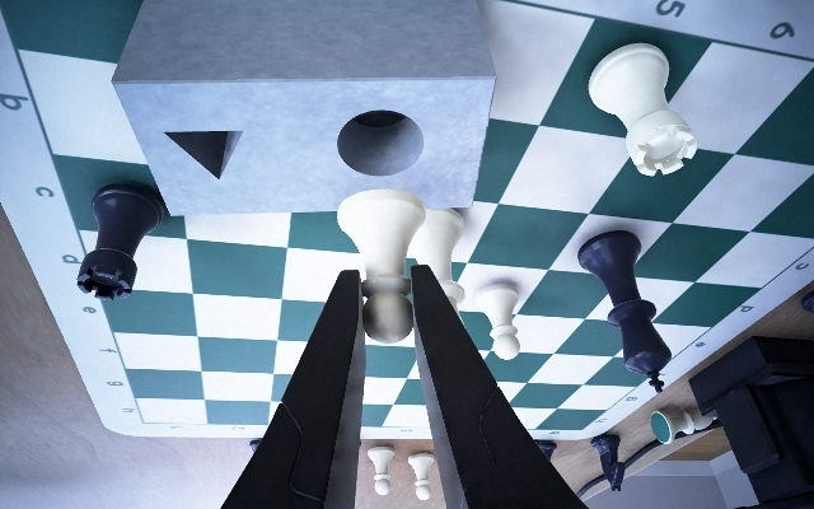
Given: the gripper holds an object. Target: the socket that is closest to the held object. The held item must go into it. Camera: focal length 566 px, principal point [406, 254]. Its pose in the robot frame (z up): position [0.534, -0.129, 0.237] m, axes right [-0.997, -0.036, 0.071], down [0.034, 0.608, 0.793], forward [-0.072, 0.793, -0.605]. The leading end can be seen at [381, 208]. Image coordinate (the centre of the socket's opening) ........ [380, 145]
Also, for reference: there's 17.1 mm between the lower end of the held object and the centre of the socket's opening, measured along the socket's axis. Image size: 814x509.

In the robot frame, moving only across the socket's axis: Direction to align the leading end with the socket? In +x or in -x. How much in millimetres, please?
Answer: -x, 0.6 mm

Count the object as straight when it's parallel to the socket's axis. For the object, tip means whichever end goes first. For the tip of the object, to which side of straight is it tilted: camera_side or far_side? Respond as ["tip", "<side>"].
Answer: ["tip", "camera_side"]

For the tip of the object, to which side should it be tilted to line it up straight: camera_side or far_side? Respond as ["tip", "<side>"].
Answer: ["tip", "far_side"]

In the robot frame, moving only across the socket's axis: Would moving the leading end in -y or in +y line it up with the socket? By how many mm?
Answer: -y, 4.2 mm

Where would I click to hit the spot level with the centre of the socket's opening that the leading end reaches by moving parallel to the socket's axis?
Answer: [378, 157]

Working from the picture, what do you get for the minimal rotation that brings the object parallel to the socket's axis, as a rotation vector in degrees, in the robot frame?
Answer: [14, 1, 0]

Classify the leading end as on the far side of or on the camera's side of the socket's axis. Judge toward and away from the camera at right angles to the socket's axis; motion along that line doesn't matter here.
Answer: Far side

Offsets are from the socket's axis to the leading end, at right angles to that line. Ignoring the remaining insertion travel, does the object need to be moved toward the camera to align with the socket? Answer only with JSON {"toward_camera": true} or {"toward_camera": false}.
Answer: {"toward_camera": true}

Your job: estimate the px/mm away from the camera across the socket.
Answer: 3.1

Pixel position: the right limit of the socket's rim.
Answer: [423, 142]

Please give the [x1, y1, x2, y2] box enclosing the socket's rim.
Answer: [337, 110, 423, 176]

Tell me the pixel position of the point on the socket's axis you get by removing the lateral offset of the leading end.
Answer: [383, 195]

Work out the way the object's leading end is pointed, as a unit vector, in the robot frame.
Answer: [0.01, -0.24, -0.97]

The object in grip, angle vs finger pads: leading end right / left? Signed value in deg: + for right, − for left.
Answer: 0

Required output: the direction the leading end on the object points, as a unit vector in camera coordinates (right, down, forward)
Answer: [-0.07, -0.91, 0.40]

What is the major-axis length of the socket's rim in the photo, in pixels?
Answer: 87 px

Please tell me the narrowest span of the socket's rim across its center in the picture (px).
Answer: 66 px
